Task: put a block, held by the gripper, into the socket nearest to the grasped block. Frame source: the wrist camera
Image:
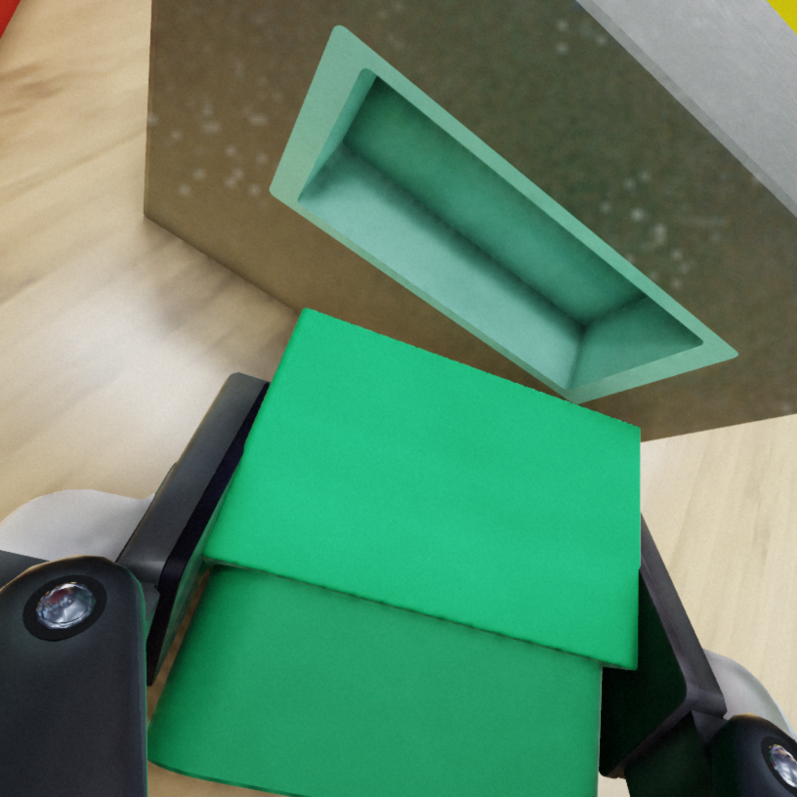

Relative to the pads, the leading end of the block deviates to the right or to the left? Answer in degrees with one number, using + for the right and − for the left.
0
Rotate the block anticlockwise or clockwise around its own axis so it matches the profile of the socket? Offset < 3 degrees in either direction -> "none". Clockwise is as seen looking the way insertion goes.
clockwise
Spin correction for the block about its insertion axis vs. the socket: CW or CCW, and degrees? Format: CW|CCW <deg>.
CW 12
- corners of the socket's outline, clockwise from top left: (363, 64), (706, 343), (566, 390), (295, 201)
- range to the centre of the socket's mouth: 8.7 cm
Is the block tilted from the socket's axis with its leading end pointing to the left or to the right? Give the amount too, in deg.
left, 9 degrees
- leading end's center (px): (452, 402)
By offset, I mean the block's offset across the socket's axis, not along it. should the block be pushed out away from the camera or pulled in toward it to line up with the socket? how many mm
pulled in toward the camera, 25.8 mm
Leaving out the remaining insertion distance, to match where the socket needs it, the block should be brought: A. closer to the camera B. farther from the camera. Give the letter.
A
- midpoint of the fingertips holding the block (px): (429, 465)
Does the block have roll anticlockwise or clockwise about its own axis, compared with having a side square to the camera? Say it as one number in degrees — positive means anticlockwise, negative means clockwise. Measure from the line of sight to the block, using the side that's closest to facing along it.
-15
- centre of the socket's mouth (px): (490, 269)
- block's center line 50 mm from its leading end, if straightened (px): (334, 692)
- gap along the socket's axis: 13.1 mm
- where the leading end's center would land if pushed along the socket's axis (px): (474, 349)
